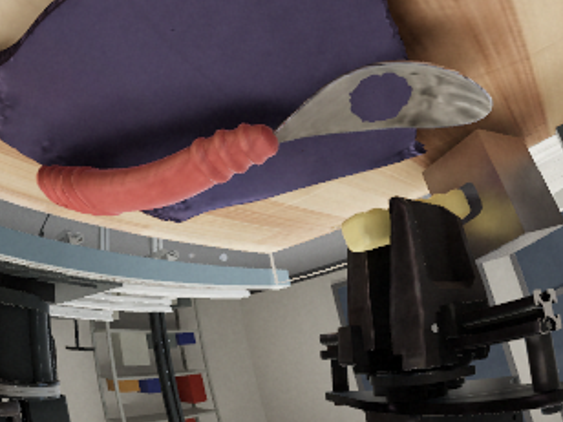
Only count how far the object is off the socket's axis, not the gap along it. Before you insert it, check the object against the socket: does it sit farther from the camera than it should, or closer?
Farther
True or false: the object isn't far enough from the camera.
False
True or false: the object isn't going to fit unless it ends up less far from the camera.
True
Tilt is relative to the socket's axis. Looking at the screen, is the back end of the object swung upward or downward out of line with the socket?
downward
